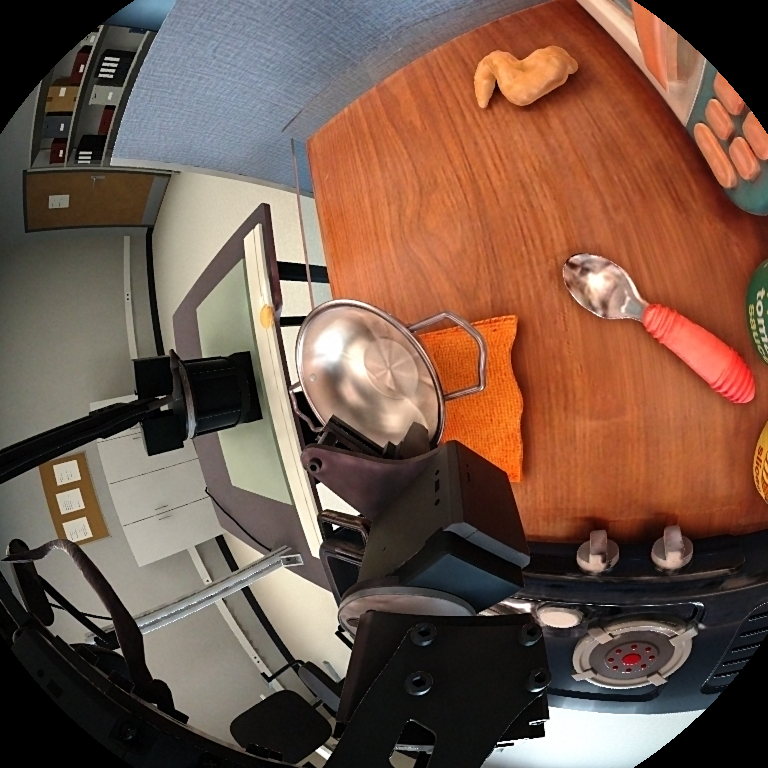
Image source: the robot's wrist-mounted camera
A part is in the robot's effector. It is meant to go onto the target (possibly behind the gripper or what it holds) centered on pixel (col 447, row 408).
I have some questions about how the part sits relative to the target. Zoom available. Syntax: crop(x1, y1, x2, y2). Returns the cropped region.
crop(230, 100, 670, 540)
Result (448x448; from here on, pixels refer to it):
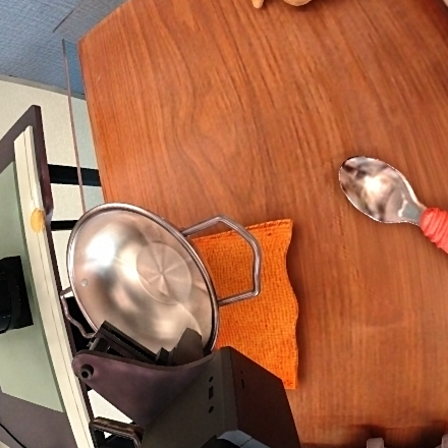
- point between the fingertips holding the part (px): (194, 348)
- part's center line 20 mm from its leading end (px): (142, 288)
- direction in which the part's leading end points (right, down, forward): [0.57, -0.43, 0.70]
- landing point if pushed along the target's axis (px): (193, 267)
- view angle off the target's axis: 30.5°
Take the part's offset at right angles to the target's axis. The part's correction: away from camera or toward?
Toward the camera.
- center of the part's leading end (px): (163, 273)
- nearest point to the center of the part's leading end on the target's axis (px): (194, 326)
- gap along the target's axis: 32.9 mm
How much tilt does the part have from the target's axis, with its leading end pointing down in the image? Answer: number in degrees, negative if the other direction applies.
-15.6
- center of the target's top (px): (221, 313)
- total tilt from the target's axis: 16.3°
